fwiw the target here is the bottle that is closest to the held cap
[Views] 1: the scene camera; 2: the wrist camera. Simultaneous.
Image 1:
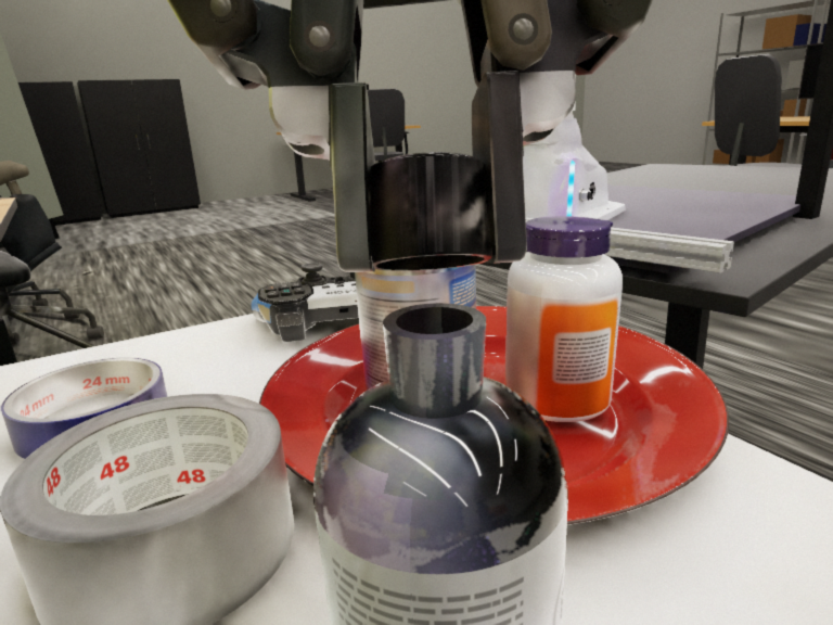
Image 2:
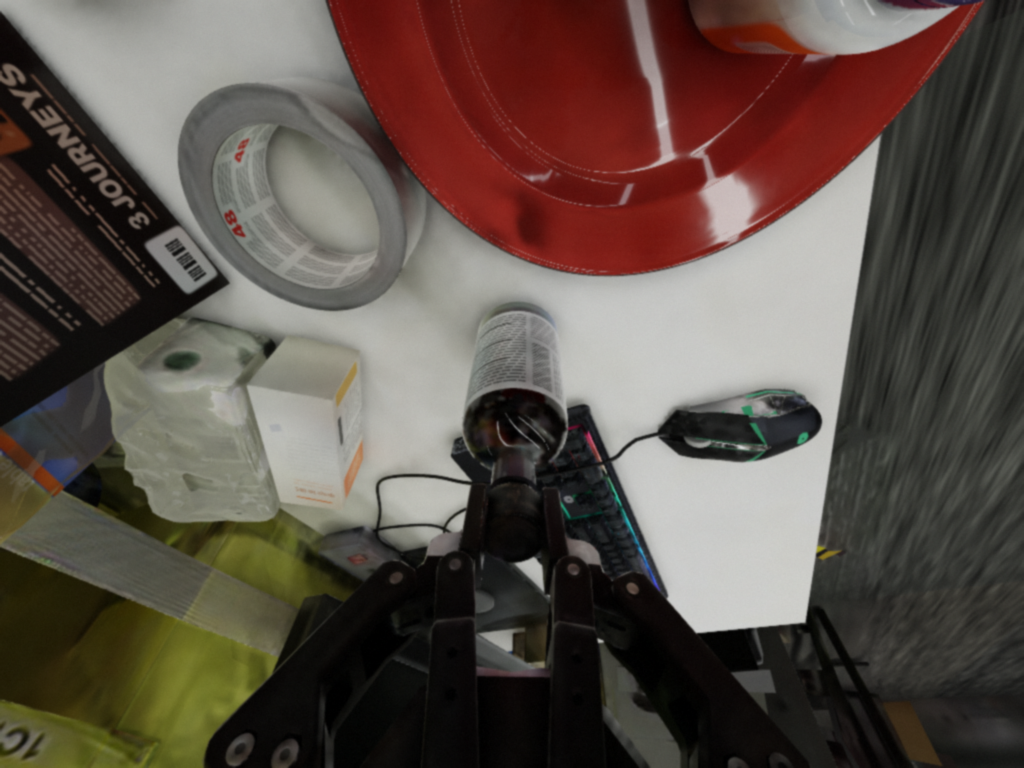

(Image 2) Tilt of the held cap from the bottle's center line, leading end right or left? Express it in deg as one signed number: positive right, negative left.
-1
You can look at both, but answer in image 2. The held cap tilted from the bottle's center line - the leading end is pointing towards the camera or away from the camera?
Away
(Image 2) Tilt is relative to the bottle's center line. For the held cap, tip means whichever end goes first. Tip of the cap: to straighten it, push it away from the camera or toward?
Toward
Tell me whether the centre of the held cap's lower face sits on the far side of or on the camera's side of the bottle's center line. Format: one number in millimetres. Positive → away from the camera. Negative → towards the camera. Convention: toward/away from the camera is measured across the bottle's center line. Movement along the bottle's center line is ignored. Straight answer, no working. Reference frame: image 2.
-3.5
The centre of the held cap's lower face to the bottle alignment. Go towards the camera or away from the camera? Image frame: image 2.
Away
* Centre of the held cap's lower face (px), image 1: [430, 263]
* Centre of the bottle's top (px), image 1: [434, 319]
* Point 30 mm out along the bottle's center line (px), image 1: [429, 177]
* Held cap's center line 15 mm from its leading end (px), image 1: [425, 194]
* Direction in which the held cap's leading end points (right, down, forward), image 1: [0.06, 1.00, -0.03]
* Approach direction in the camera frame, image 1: [0.04, 0.94, 0.33]
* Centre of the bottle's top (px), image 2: [513, 489]
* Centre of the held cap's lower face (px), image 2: [512, 506]
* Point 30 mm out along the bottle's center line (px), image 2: [511, 550]
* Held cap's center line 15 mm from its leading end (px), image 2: [512, 530]
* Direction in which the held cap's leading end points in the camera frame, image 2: [0.01, -0.35, 0.94]
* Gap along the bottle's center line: 11.6 mm
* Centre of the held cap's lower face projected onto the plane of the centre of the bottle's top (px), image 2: [513, 484]
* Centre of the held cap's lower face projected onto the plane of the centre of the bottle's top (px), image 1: [432, 314]
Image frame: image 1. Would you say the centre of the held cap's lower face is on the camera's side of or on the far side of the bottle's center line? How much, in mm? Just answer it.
3.5 mm to the far side
